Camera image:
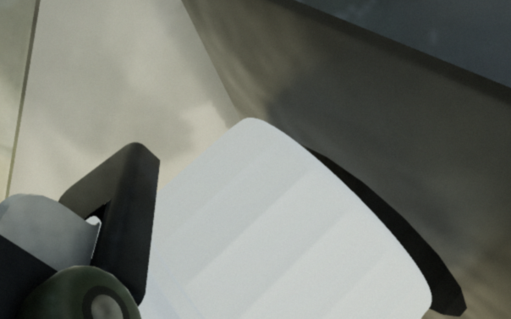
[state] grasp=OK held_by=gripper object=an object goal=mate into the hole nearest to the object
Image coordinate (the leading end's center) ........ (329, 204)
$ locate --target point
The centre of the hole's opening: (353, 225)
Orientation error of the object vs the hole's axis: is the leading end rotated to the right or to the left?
right
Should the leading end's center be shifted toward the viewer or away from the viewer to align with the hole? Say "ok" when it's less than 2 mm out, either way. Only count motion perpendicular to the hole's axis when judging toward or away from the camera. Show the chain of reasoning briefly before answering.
Leading end at (329, 204), hole at (353, 225)
Gap along the axis ≈ 3.1 mm
Pushed straight in, it lands at (338, 194)
Its miss has a component of 12.4 px toward the viewer
Scale that way ≈ 1.05 px/mm
Offset = 12.4 / 1.05 = 11.8 mm
Final answer: away
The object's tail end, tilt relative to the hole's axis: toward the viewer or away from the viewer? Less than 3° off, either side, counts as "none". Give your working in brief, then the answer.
If it were straight, the object would be seen about 76° from end-on
It's seen about 81° from end-on
Its tail end leans 81 - 76 = 5° away from the viewer, so its leading end points toward the viewer
Final answer: away
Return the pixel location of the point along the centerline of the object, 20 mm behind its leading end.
(269, 263)
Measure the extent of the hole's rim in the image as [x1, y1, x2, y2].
[273, 141, 466, 316]
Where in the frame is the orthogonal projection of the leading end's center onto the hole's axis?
(345, 234)
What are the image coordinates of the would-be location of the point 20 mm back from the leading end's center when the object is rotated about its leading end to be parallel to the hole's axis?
(270, 264)
